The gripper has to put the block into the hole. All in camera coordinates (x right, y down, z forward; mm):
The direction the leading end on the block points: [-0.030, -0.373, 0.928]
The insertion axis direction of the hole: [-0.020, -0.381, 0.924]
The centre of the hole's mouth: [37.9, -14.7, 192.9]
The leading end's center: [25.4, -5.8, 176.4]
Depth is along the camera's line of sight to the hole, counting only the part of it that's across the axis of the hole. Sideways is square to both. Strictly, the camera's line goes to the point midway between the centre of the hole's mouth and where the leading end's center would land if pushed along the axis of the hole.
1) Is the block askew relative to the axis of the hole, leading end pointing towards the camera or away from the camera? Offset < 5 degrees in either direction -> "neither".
neither
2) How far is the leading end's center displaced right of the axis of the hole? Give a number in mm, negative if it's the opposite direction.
-12.1
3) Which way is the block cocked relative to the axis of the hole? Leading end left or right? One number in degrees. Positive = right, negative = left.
-1
